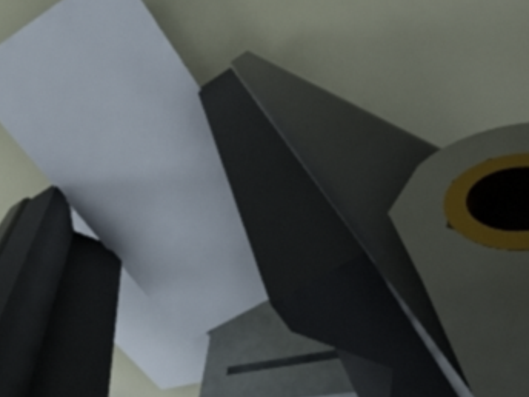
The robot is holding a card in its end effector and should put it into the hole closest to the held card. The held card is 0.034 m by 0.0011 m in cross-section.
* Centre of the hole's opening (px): (293, 360)
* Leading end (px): (251, 305)
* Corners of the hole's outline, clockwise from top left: (227, 366), (371, 343), (373, 353), (226, 375)
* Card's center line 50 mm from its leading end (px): (118, 128)
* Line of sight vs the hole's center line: 42°
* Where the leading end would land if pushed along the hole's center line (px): (288, 352)
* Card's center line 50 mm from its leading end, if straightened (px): (115, 130)
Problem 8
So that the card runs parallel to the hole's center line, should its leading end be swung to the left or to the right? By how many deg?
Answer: Right, 1°
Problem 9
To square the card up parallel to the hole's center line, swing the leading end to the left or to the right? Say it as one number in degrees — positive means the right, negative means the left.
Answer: 1
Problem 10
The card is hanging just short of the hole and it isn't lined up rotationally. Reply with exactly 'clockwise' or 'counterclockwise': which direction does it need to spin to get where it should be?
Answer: clockwise
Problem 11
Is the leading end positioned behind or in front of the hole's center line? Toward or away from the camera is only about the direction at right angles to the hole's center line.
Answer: Behind
